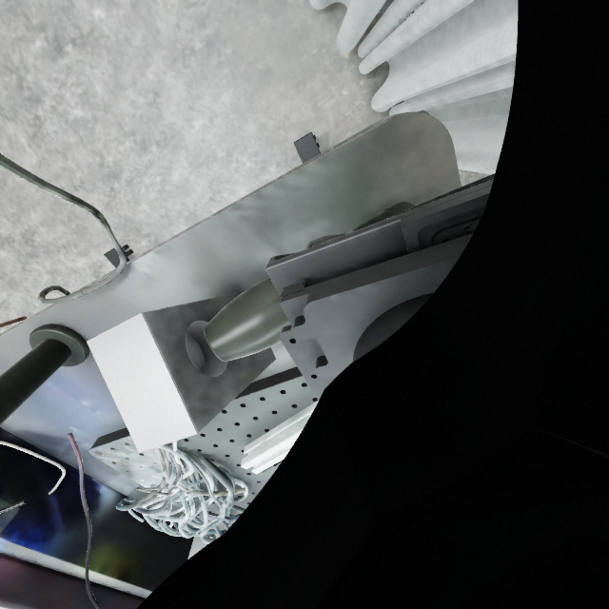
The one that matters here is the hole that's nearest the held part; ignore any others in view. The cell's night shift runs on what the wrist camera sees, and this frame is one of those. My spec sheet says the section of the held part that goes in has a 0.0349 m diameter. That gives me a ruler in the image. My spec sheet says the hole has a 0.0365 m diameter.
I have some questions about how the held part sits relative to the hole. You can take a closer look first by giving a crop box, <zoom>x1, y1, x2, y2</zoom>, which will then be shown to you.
<zoom>150, 300, 280, 430</zoom>
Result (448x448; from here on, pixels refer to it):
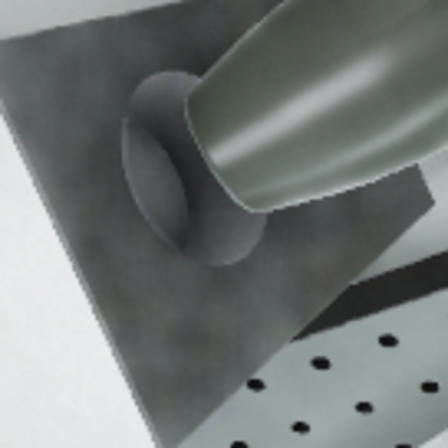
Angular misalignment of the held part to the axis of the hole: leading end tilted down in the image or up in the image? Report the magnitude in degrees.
7 degrees down
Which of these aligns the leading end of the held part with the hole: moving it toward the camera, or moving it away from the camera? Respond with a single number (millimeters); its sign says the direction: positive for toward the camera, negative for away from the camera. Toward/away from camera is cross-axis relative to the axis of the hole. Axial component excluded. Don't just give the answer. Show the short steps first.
Leading end at [220, 155], hole at [201, 165]
Gap along the axis ≈ 4.8 mm
Pushed straight in, it lands at [199, 164]
Its miss has a component of 1.0 px toward the camera
Scale that way ≈ 3.66 px/mm
Offset = 1.0 / 3.66 = 0.3 mm
Answer: -0.3
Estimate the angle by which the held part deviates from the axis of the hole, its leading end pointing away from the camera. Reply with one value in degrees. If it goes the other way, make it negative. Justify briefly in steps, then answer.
If it were straight, the held part would be seen about 54° from end-on
It's seen about 76° from end-on
Its back end leans 76 - 54 = 22° away from the camera, so its leading end points toward the camera
Answer: -22
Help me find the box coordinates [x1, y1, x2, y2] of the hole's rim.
[120, 71, 268, 265]
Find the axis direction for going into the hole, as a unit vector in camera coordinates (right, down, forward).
[-0.88, 0.38, 0.29]
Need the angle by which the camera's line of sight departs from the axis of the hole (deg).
52
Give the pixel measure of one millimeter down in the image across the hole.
5.6
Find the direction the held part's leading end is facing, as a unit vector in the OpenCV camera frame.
[-0.86, 0.50, -0.10]
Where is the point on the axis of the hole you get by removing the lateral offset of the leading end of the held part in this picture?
[222, 156]
